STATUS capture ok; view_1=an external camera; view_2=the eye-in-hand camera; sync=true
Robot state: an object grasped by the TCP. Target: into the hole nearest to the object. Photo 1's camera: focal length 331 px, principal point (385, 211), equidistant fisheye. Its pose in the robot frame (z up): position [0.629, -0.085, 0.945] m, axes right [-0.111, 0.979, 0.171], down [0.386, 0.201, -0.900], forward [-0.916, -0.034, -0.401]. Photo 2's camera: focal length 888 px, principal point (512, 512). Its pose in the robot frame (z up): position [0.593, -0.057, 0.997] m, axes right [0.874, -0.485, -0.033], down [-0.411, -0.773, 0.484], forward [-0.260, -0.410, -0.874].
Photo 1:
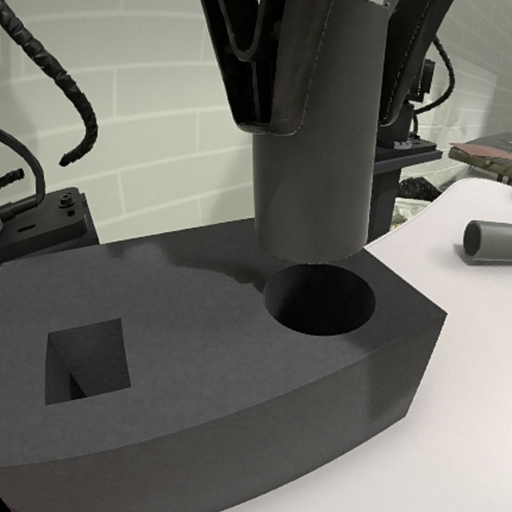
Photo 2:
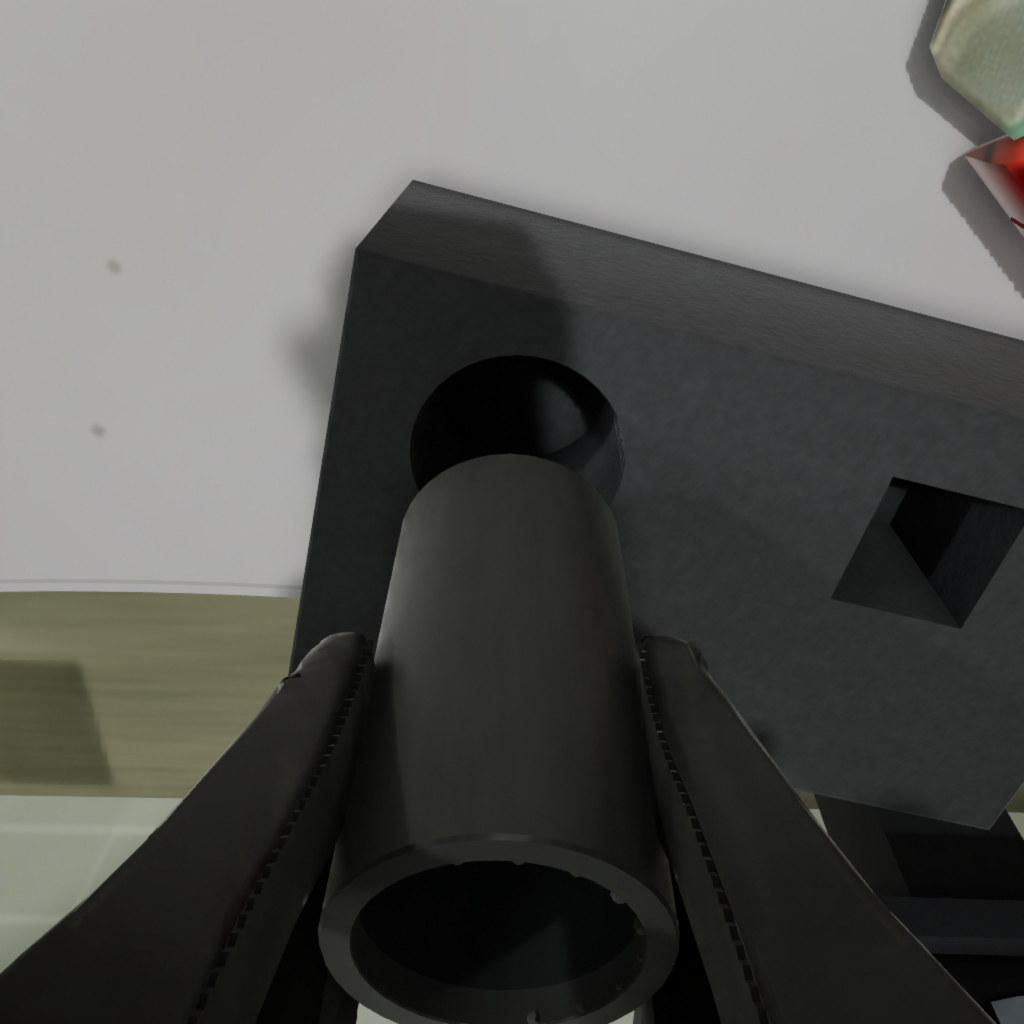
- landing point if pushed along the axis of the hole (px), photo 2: (513, 490)
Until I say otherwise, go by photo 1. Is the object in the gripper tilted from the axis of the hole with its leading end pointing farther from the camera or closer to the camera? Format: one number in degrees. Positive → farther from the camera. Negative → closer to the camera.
-2
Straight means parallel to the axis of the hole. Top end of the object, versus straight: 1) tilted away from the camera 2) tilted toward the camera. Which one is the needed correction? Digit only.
2
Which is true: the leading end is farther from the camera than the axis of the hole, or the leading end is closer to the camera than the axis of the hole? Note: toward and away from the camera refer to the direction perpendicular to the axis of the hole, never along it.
farther
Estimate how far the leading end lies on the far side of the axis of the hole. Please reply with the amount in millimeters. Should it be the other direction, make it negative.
3.6
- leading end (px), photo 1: (311, 235)
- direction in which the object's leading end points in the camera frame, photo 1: [-0.10, 0.92, 0.38]
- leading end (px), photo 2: (509, 547)
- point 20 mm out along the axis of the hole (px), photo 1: (326, 223)
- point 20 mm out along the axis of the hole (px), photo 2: (512, 536)
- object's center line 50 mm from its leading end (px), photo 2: (498, 950)
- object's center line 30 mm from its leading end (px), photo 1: (315, 103)
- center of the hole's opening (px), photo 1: (319, 295)
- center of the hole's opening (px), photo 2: (517, 458)
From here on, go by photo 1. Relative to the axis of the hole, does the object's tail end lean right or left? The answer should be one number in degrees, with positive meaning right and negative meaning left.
-4
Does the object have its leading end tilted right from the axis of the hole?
yes
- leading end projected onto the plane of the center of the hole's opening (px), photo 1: (308, 285)
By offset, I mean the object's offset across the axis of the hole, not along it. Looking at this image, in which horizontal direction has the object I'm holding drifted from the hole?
To the left.
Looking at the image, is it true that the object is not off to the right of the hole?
Yes
